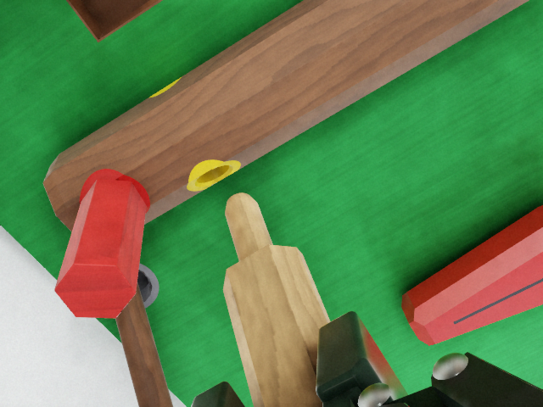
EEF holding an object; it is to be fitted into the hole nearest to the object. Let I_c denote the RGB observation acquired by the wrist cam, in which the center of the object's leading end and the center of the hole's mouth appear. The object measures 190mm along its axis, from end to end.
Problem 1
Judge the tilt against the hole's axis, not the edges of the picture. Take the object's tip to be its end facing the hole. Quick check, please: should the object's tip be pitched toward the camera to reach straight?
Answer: Yes
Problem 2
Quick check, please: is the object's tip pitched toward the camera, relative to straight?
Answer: No
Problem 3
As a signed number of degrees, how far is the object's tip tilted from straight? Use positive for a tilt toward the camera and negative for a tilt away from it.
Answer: -31°
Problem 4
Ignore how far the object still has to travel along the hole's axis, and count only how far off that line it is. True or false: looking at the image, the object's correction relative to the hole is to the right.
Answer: False
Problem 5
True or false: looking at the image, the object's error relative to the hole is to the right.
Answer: True
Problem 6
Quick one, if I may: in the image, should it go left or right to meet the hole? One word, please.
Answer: left
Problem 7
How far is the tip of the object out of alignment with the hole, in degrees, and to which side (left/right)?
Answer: 5 degrees, right
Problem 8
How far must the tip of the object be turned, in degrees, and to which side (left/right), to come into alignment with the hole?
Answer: 5 degrees, left
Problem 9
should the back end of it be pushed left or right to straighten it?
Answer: right
